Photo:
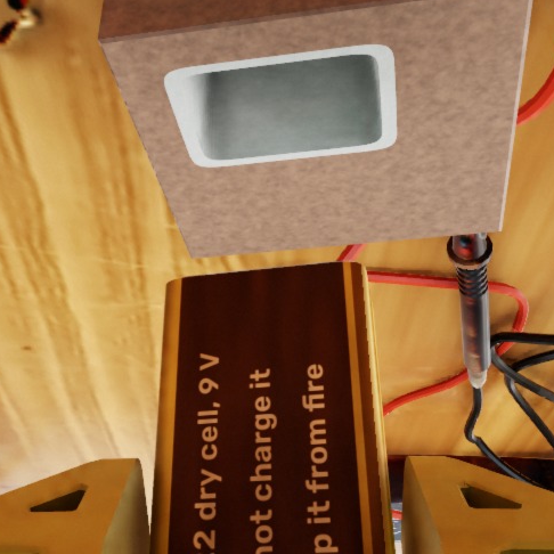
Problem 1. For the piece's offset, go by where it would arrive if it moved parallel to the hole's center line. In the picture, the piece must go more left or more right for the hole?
More right
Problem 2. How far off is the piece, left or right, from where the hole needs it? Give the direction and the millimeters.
2.3 mm left
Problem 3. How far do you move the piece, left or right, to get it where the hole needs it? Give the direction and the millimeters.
2.3 mm right
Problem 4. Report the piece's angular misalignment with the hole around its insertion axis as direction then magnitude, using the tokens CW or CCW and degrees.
CCW 2
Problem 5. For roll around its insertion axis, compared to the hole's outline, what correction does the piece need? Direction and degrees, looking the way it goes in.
Clockwise 2°
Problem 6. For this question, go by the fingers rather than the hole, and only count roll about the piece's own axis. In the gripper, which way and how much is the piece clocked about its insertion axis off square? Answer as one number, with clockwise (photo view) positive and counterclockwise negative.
-9°
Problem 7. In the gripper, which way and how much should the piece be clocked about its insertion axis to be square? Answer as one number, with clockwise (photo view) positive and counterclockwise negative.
9°
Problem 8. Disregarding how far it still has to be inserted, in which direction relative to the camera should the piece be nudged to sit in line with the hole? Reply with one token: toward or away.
away
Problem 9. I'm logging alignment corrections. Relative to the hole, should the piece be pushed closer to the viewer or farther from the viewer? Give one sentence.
It should be pushed farther from the viewer.
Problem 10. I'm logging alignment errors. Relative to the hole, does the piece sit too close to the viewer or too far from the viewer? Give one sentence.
It sits too close to the viewer.
